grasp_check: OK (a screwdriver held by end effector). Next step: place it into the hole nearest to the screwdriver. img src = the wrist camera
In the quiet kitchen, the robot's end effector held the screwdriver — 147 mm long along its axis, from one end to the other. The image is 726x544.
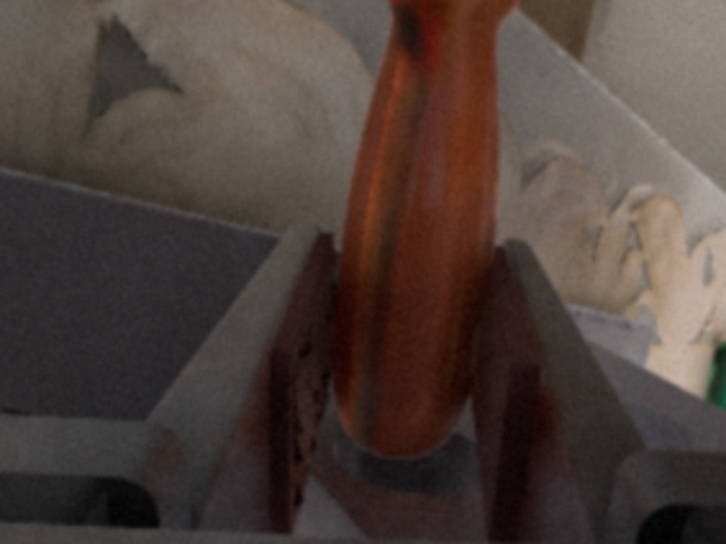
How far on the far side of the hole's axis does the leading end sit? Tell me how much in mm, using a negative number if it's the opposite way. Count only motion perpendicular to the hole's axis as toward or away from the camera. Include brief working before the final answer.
Leading end at (394, 446), hole at (415, 456)
Gap along the axis ≈ 1.9 mm
Pushed straight in, it lands at (392, 458)
Its miss has a component of 5.4 px towards the camera
Scale that way ≈ 2.99 px/mm
Offset = 5.4 / 2.99 = 1.8 mm
Answer: -1.8
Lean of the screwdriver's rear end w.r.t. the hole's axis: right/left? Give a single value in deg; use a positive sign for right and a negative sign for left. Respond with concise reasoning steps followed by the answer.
Leading end at (394, 446)
50 mm back along its center line: (438, 79)
If it were straight, that would be at (443, 79)
The difference has a component of 4.2 px left
At about 8.26 px/mm, that's 4.2 / 8.26 = 0.5 mm
Its rear end leans asin(0.5 / 50) = 1° that way, so its leading end points right
Answer: -1
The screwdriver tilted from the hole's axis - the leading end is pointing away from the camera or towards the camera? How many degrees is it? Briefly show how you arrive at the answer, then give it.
If it were straight, the screwdriver would be seen about 65° from end-on
It's seen about 63° from end-on
Its rear end leans 65 - 63 = 2° towards the camera, so its leading end points away from the camera
Answer: Away, 2°
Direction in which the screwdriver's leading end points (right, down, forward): [-0.15, 0.91, 0.39]
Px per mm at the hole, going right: 6.8
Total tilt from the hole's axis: 2°
